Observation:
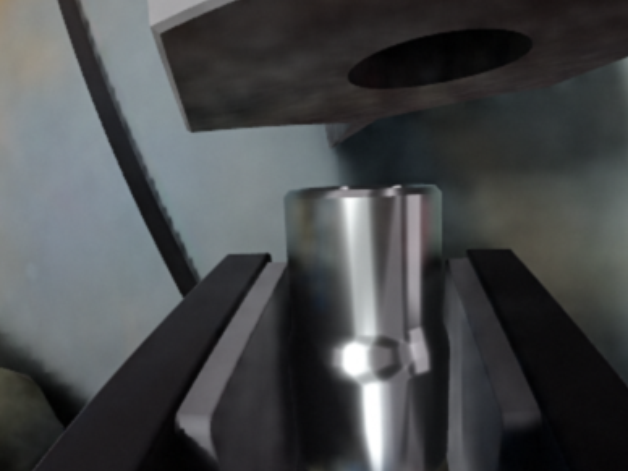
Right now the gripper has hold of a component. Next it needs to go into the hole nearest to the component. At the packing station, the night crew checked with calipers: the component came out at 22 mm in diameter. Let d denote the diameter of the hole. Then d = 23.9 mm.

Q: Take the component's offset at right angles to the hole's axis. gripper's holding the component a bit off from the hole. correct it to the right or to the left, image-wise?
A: to the right
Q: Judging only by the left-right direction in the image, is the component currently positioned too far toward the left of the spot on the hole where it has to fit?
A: Yes
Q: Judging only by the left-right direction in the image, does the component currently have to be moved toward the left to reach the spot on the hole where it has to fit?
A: No
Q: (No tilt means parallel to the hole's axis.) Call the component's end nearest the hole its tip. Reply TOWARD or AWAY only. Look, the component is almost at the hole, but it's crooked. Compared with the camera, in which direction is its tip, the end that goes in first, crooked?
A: TOWARD
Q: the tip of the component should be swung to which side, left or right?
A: left
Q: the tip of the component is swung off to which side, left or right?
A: right
